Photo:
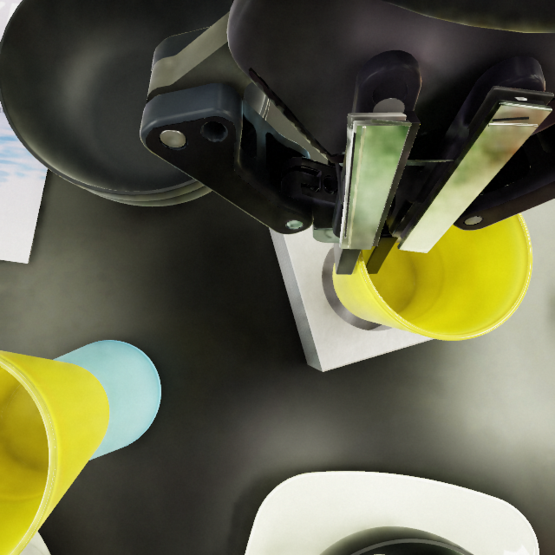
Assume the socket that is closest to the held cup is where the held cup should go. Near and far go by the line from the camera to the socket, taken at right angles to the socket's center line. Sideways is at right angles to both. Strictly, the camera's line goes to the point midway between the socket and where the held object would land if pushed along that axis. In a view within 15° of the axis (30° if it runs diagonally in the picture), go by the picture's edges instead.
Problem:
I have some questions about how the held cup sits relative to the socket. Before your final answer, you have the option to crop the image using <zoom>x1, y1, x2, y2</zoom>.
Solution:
<zoom>260, 170, 490, 400</zoom>
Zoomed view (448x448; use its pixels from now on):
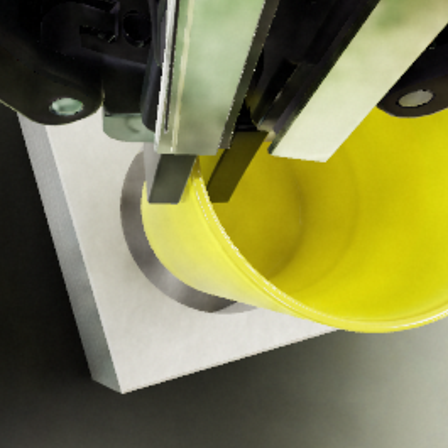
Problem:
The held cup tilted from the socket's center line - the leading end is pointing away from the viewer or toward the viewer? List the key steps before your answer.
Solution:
If it were straight, the held cup would be seen about 20° from end-on
It's seen about 23° from end-on
Its rear end leans 23 - 20 = 3° away from the viewer, so its leading end points toward the viewer
=> Toward
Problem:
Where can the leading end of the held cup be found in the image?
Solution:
(223, 210)
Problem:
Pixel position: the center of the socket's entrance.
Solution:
(221, 210)
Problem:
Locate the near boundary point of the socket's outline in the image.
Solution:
(130, 252)
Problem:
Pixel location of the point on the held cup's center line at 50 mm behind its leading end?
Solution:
(294, 178)
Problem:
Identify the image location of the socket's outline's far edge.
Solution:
(309, 170)
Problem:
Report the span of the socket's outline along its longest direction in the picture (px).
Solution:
206 px
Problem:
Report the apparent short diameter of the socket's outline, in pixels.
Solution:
195 px
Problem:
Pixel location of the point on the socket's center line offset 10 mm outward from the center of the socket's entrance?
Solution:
(231, 206)
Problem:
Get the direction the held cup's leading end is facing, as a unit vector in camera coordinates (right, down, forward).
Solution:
[-0.12, 0.17, 0.98]
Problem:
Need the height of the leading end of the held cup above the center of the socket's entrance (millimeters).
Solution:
2.0 mm
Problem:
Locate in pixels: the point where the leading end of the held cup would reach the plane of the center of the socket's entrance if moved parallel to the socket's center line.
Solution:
(221, 211)
